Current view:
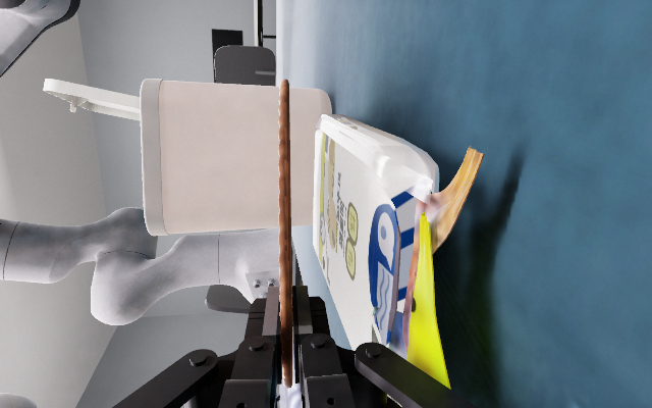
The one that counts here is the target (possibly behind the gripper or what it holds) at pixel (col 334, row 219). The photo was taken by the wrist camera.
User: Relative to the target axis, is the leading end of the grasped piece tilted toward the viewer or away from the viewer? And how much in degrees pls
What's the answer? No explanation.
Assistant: Toward, 5°
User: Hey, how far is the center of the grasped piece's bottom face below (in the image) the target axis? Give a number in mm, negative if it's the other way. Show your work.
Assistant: Leading end at [291, 230], target at [334, 219]
Gap along the axis ≈ 26.5 mm
Pushed straight on, it lands at [337, 228]
Its miss has a component of 9.0 px toward the bottom of the picture
Scale that way ≈ 1.74 px/mm
Offset = 9.0 / 1.74 = 5.2 mm
Answer: 5.2
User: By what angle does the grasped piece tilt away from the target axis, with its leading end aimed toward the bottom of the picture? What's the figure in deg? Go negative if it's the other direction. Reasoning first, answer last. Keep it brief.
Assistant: Leading end at [291, 230]
10 mm back along its center line: [273, 230]
If it were straight, that would be at [273, 230]
The difference has a component of 0.3 px toward the top of the picture
At about 1.82 px/mm, that's 0.3 / 1.82 = 0.2 mm
Its tail end leans asin(0.2 / 10) = 1° that way, so its leading end points toward the bottom of the picture
Answer: 1
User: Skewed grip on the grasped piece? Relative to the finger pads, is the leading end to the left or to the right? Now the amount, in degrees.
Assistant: Unclear from this view: probably between 84° right and 114° right. A closer look or another angle would help.
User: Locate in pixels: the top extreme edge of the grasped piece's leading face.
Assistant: [289, 87]
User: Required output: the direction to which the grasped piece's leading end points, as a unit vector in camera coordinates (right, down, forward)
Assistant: [1.00, -0.01, 0.09]
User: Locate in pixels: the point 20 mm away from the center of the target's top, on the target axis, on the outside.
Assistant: [300, 220]
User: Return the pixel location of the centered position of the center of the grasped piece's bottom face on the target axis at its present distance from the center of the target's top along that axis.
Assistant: [289, 221]
